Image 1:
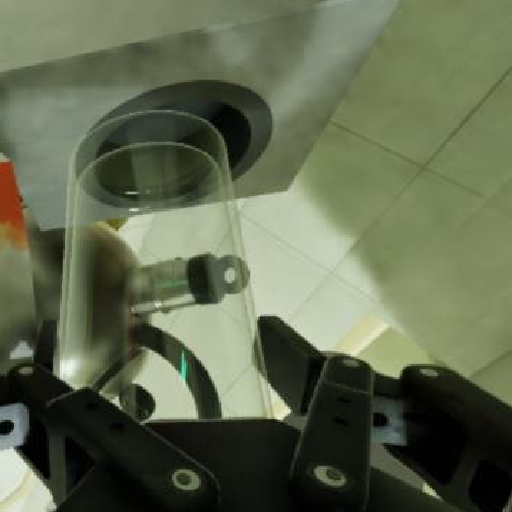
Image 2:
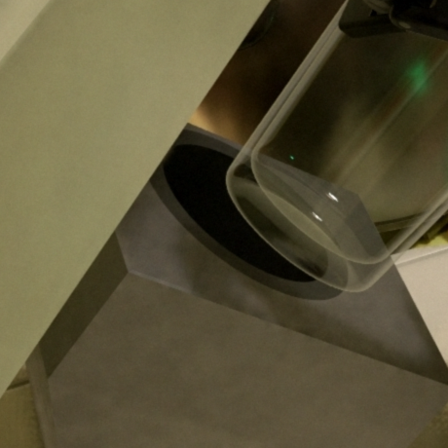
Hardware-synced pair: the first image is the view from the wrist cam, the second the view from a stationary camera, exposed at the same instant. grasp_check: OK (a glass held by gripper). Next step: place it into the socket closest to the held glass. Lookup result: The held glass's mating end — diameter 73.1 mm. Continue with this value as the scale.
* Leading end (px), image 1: (144, 156)
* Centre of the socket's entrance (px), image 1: (169, 159)
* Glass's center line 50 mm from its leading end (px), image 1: (150, 262)
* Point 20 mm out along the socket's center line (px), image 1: (176, 195)
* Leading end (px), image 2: (294, 234)
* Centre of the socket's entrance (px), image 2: (246, 211)
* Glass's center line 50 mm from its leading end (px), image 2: (378, 132)
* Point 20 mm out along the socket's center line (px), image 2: (277, 172)
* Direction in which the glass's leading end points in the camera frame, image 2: [-0.61, 0.74, 0.28]
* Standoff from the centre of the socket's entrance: 6.6 mm
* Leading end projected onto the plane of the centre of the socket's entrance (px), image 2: (284, 246)
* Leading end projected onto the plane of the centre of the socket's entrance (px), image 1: (142, 144)
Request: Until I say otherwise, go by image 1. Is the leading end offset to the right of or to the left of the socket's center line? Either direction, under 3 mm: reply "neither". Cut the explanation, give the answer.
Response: Left
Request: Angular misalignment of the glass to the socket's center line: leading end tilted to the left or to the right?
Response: Right
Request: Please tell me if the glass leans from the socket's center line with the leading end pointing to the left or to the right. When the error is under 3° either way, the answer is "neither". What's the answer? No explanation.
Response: Right
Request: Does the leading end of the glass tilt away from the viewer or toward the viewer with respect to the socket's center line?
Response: Toward
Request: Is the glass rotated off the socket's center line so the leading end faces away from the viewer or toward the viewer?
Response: Toward
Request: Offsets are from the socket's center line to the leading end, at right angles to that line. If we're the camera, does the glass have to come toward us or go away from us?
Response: away from us
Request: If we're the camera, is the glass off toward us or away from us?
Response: toward us
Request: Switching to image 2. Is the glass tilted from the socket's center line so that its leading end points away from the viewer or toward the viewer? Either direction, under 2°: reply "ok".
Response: Toward
